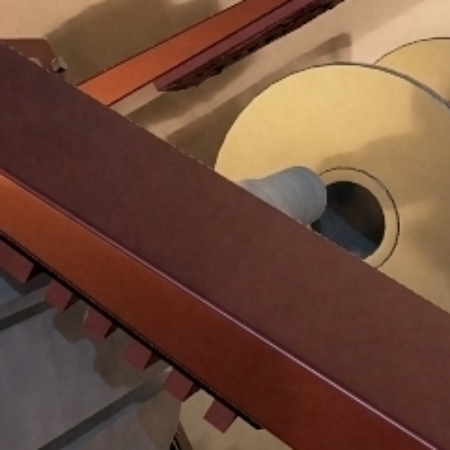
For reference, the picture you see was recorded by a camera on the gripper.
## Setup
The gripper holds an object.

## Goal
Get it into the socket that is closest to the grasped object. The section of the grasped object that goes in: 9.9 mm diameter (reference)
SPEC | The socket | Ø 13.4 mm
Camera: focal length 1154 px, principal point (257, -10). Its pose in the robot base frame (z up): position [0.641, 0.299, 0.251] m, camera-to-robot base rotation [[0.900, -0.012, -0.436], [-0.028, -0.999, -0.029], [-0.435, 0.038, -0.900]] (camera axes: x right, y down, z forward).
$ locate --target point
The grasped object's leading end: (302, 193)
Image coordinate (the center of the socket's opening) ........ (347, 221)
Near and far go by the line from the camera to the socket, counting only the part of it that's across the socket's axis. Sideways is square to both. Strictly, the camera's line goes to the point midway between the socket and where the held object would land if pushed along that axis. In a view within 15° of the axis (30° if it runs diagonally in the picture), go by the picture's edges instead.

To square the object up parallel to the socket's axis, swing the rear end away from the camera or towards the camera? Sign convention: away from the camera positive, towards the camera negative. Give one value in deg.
-0.1

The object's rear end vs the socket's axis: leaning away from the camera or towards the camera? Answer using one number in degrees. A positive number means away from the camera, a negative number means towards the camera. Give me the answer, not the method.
0.1

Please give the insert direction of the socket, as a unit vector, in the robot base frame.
[0.00, 0.00, -1.00]

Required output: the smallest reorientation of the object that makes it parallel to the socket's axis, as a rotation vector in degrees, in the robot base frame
[1, 0, 0]

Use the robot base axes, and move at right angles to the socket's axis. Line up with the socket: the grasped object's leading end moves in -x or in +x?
+x

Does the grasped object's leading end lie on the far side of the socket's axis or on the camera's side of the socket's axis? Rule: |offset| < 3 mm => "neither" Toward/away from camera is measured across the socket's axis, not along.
neither

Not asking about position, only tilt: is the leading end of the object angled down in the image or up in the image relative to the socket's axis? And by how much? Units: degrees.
down, 0.8°

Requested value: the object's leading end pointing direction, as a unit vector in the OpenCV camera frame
[0.44, -0.03, 0.90]

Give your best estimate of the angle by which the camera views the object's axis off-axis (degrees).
26.6°

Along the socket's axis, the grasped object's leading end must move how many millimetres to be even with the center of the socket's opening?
7 mm

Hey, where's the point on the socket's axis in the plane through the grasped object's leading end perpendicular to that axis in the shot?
(331, 230)

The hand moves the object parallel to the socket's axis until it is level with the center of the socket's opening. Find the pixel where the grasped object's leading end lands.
(318, 185)

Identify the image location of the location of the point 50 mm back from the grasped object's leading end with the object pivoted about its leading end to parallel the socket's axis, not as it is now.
(150, 268)
